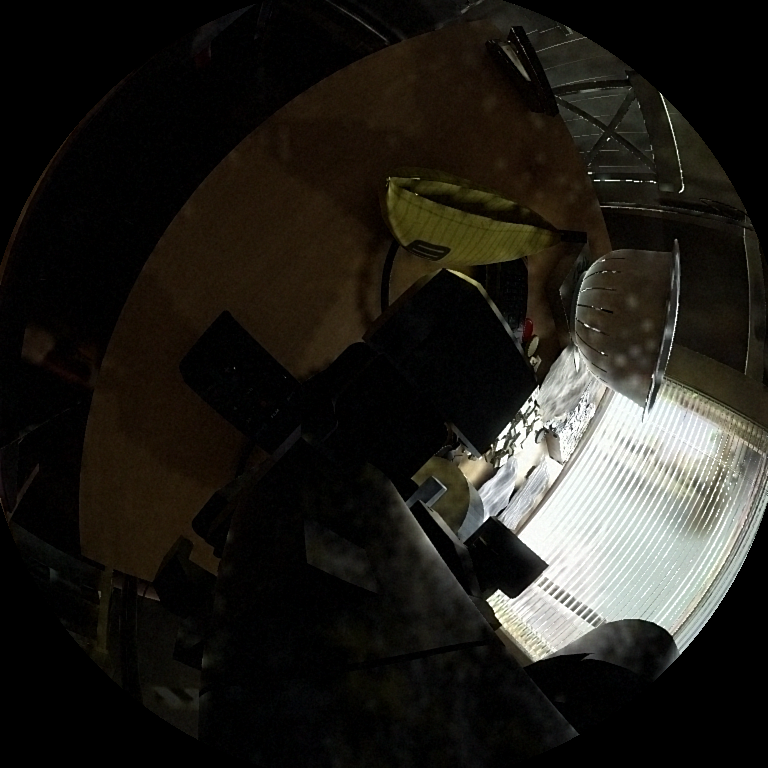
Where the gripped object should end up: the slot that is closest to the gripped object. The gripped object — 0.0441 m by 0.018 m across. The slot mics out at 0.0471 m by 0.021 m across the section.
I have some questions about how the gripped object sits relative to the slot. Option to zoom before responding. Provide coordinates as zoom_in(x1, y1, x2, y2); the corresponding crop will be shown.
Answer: zoom_in(210, 330, 520, 640)
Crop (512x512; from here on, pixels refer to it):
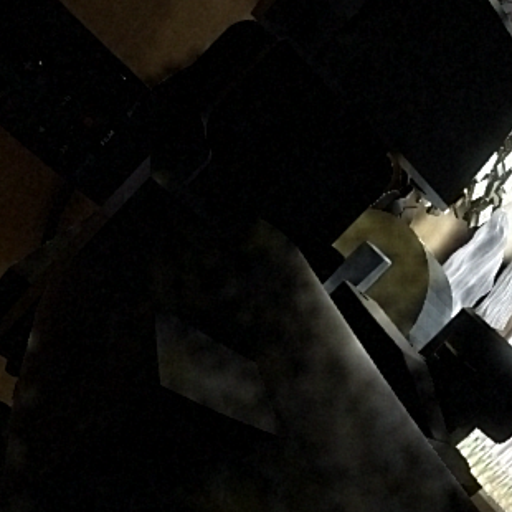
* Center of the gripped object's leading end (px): [307, 284]
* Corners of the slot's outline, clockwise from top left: [295, 302], [367, 237], [393, 264], [316, 333]
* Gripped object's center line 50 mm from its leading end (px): [236, 233]
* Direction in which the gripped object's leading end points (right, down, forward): [0.62, 0.66, 0.43]
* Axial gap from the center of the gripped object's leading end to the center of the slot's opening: 3.7 mm
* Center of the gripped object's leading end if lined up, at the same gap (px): [339, 282]

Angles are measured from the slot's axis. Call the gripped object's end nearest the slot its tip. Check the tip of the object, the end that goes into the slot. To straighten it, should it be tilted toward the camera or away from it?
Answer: Away from it

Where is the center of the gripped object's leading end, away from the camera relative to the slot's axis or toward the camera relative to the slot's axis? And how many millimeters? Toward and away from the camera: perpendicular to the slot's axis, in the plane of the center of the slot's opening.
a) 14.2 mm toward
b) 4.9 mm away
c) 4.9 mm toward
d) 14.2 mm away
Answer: d

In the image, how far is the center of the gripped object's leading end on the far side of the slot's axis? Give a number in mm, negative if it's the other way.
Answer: 14.2

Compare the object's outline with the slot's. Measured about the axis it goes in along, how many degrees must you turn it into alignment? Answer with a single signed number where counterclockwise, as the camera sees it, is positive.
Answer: -5 degrees

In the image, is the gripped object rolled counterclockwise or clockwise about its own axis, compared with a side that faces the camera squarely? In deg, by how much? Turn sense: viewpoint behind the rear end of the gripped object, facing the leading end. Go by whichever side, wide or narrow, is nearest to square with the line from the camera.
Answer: Clockwise, 11°

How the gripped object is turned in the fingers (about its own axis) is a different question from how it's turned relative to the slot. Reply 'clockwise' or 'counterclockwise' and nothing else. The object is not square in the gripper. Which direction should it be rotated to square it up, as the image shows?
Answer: clockwise

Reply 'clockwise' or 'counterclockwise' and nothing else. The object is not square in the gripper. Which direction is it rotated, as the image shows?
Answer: counterclockwise
